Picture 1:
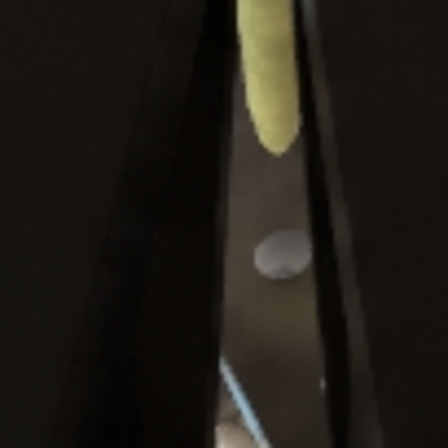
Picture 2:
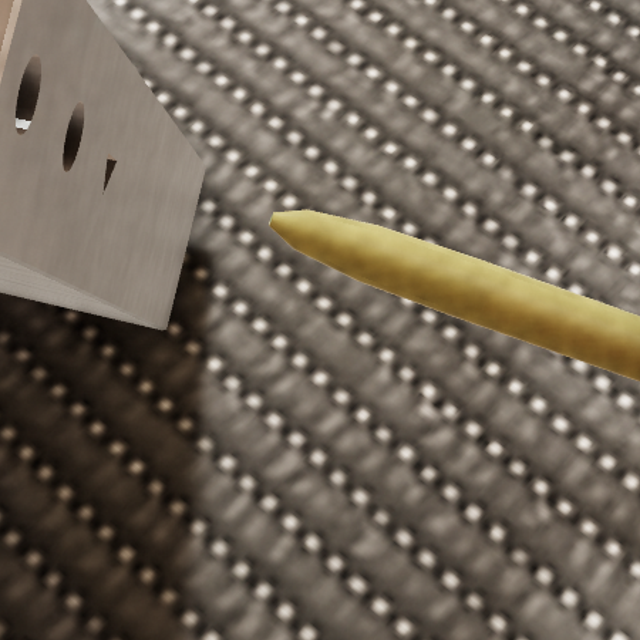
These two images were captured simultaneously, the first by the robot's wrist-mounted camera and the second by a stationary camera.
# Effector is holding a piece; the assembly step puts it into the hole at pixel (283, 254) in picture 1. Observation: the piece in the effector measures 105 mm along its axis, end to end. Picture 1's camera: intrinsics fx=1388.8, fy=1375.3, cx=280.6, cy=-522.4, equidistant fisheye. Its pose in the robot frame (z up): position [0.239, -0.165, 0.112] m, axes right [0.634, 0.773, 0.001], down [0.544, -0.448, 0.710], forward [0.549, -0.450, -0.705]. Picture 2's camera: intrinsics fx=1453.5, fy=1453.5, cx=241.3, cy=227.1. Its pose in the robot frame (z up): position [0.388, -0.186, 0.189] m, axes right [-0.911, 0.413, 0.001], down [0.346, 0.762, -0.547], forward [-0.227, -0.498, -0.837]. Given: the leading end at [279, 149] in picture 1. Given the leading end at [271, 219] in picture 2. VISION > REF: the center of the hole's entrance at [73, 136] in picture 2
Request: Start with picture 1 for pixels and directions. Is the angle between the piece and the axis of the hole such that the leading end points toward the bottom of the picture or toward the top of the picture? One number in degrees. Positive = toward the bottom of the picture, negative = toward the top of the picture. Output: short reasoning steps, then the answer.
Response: Leading end at [279, 149]
20 mm back along its center line: [272, 42]
If it were straight, that would be at [278, 90]
The difference has a component of 50.8 px toward the top of the picture
At about 9.52 px/mm, that's 50.8 / 9.52 = 5.3 mm
Its tail end leans asin(5.3 / 20) = 15° that way, so its leading end points toward the bottom of the picture
Final answer: +15

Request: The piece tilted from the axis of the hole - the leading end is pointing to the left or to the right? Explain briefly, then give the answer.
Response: Leading end at [279, 149]
20 mm back along its center line: [272, 42]
If it were straight, that would be at [278, 90]
The difference has a component of 6.4 px to the left
At about 10.57 px/mm, that's 6.4 / 10.57 = 0.6 mm
Its tail end leans asin(0.6 / 20) = 2° that way, so its leading end points to the right
Final answer: right

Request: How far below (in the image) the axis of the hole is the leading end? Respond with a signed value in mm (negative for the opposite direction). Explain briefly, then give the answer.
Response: Leading end at [279, 149], hole at [283, 254]
Gap along the axis ≈ 19.9 mm
Pushed straight in, it lands at [280, 195]
Its miss has a component of 58.4 px toward the top of the picture
Scale that way ≈ 7.79 px/mm
Offset = 58.4 / 7.79 = 7.5 mm
Final answer: -7.5

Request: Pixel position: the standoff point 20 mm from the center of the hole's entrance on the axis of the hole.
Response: [283, 214]

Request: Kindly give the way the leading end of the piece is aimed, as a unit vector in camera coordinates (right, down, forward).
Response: [0.03, 0.87, 0.50]

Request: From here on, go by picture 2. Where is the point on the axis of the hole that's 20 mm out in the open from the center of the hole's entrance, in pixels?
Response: [272, 179]

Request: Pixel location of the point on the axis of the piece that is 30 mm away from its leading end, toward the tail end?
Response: [545, 315]

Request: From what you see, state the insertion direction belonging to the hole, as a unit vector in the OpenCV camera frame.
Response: [-0.97, -0.21, 0.14]

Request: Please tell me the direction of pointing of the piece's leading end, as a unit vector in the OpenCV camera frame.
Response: [-0.94, -0.33, -0.11]

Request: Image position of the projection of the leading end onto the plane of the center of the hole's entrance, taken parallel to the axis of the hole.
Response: [82, 177]
